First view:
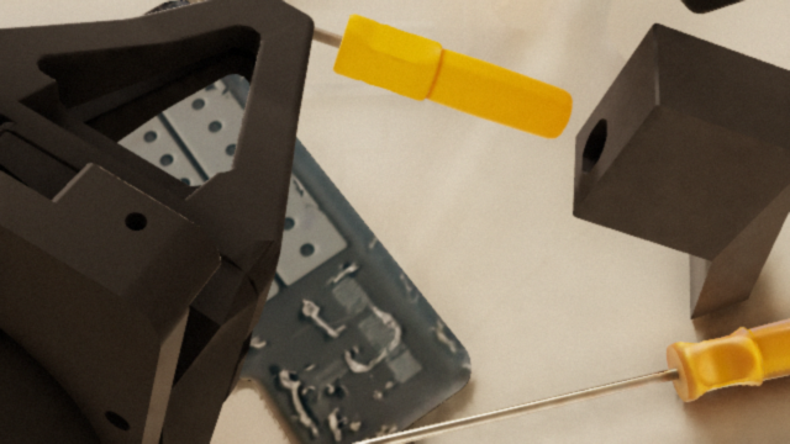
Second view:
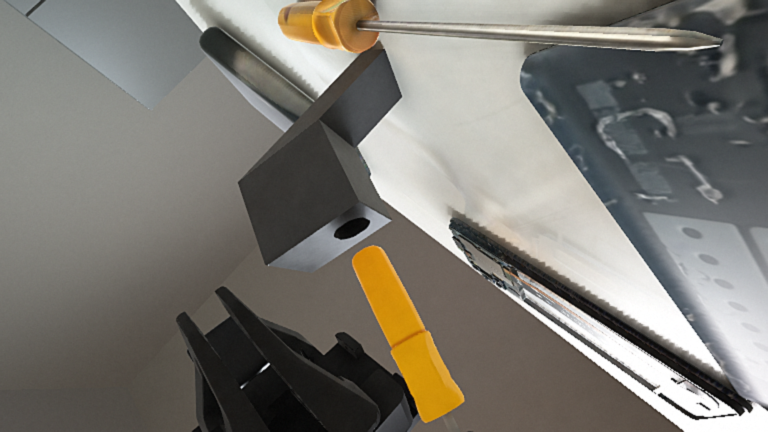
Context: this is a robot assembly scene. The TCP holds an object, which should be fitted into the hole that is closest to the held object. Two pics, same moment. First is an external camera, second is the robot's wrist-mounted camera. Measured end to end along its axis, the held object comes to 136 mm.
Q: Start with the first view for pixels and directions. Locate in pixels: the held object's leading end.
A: [565, 117]
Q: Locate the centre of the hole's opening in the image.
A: [594, 146]
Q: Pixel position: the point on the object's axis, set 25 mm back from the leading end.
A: [457, 81]
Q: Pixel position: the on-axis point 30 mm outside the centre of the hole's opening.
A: [465, 103]
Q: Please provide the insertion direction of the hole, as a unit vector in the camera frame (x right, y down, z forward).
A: [0.94, 0.30, 0.15]
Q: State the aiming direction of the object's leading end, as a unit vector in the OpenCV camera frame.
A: [0.95, 0.30, 0.12]
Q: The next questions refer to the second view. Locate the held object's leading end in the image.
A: [365, 252]
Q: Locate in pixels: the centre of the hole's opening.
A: [352, 228]
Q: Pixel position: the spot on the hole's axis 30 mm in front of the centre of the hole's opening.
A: [391, 314]
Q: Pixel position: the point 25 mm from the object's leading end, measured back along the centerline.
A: [400, 322]
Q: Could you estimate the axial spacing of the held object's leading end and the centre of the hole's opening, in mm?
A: 7.4
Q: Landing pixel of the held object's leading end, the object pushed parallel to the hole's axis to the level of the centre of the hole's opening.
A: [356, 233]
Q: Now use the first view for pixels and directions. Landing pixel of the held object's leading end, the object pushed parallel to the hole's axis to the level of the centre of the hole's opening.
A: [596, 128]
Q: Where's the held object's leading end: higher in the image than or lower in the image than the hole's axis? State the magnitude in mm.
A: 3.9 mm higher
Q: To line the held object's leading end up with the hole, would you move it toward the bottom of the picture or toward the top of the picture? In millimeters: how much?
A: 3.9 mm down
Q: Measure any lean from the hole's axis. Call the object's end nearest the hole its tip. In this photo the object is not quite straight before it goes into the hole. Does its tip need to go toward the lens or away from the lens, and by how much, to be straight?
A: Away from the lens, 2°
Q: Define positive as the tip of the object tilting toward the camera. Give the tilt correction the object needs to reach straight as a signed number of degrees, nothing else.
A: -2
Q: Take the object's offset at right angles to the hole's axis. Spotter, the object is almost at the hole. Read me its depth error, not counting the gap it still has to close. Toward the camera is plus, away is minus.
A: -2.7 mm
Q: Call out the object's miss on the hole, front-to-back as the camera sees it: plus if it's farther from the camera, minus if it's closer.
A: +2.7 mm
